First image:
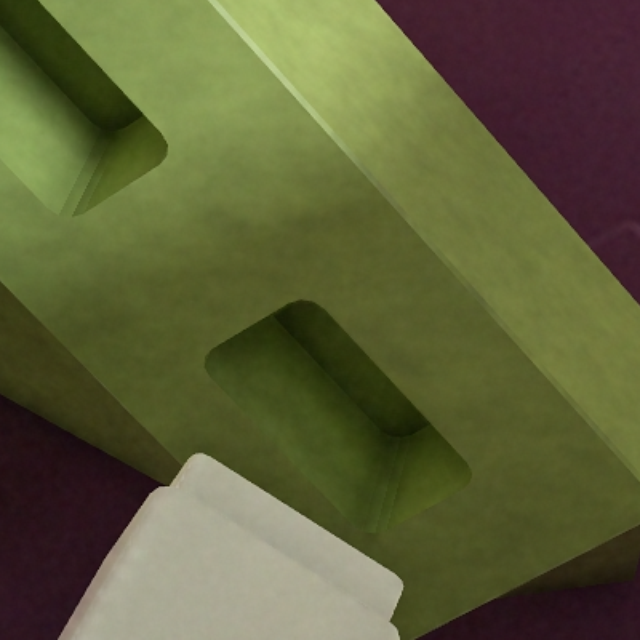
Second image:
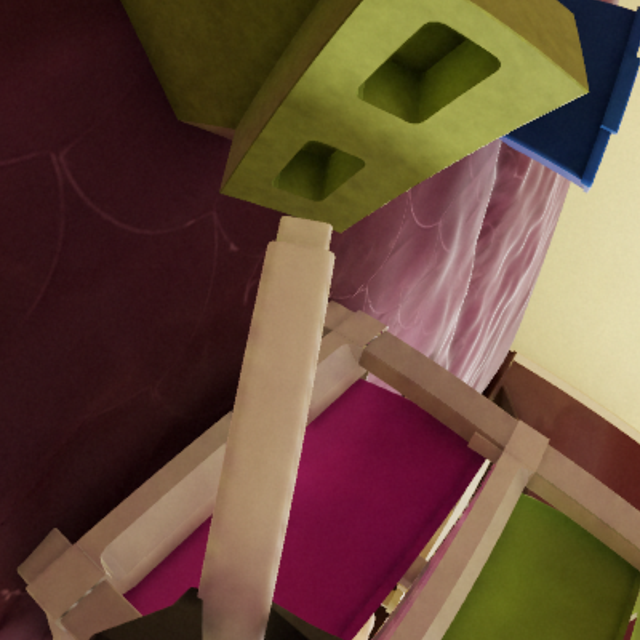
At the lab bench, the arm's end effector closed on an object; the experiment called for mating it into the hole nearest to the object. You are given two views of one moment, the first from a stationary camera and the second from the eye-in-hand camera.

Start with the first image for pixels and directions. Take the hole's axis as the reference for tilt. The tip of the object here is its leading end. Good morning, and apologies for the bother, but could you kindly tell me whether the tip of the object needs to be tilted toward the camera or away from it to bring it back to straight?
Toward
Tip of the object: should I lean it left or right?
Left.
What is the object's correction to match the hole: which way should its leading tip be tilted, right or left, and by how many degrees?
Left, 6 degrees
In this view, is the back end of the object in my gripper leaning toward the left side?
Yes
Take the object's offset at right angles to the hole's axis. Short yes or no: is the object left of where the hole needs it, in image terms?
Yes
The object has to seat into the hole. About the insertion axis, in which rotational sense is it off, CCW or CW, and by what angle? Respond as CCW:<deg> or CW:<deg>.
CCW:21
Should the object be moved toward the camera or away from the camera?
away from the camera
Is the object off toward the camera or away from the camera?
toward the camera
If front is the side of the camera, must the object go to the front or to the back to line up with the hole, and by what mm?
To the back, 1 mm.
